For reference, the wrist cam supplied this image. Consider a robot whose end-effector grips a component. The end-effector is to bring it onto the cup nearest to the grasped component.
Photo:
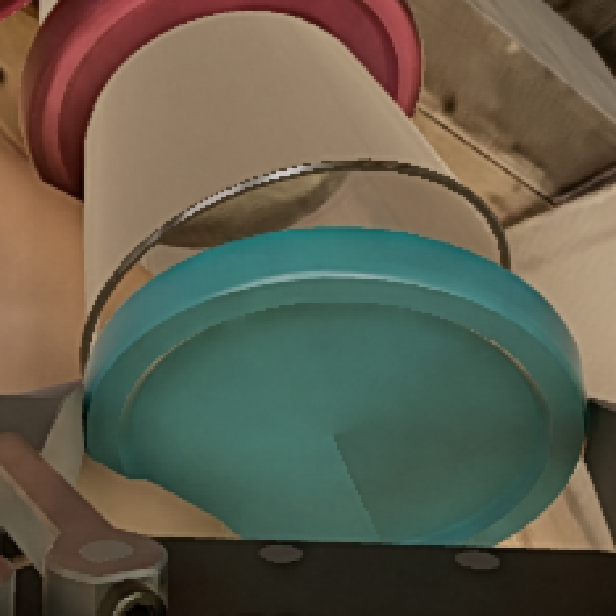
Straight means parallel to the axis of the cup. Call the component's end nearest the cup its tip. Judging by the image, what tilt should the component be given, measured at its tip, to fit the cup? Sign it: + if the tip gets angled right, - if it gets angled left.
-15°
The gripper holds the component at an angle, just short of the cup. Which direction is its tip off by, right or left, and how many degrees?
Right, 15 degrees
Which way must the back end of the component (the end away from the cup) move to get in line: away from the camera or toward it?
Away from the camera
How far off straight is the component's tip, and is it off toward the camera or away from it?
6°, away from the camera
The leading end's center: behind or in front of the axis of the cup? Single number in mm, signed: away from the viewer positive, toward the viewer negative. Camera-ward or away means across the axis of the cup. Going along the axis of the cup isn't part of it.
0.4
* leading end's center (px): [332, 404]
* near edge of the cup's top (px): [248, 184]
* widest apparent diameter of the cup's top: 449 px
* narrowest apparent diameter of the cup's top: 277 px
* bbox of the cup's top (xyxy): [80, 163, 511, 466]
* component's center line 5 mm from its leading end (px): [333, 429]
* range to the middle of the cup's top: 23.6 cm
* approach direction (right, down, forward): [-0.26, -0.68, 0.68]
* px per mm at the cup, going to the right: 5.8
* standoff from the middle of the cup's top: 16.0 mm
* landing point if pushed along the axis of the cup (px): [305, 331]
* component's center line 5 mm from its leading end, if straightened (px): [341, 428]
